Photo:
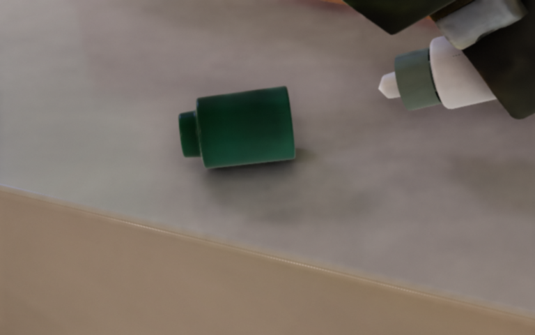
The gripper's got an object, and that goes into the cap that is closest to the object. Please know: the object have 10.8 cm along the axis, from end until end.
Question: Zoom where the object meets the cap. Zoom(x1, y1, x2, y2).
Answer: zoom(220, 0, 510, 290)
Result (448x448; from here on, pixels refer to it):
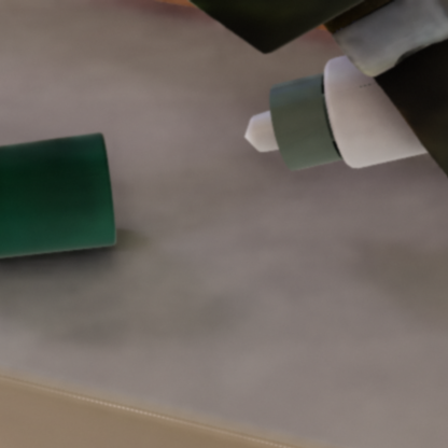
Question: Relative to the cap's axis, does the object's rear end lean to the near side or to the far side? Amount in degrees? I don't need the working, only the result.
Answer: 20 degrees to the near side
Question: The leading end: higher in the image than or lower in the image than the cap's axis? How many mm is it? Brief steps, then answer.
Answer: Leading end at x=244, y=136, cap at x=109, y=188
Gap along the axis ≈ 22.9 mm
Pushed straight in, it lands at x=105, y=153
Its miss has a component of 35.1 px toward the top of the picture
Scale that way ≈ 6.15 px/mm
Offset = 35.1 / 6.15 = 5.7 mm
Answer: 5.7 mm higher
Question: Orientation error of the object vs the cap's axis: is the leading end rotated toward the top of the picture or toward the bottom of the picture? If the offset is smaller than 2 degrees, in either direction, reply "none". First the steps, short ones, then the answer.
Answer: Leading end at x=244, y=136
20 mm back along its center line: x=363, y=109
If it were straight, that would be at x=366, y=122
The difference has a component of 12.6 px toward the top of the picture
At about 6.21 px/mm, that's 12.6 / 6.21 = 2.0 mm
Its rear end leans asin(2.0 / 20) = 6° that way, so its leading end points toward the bottom of the picture
Answer: down
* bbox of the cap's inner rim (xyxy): [103, 137, 115, 240]
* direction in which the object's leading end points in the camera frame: [-0.92, 0.20, 0.34]
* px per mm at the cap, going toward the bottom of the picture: 6.1
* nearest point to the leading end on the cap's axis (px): x=248, y=171
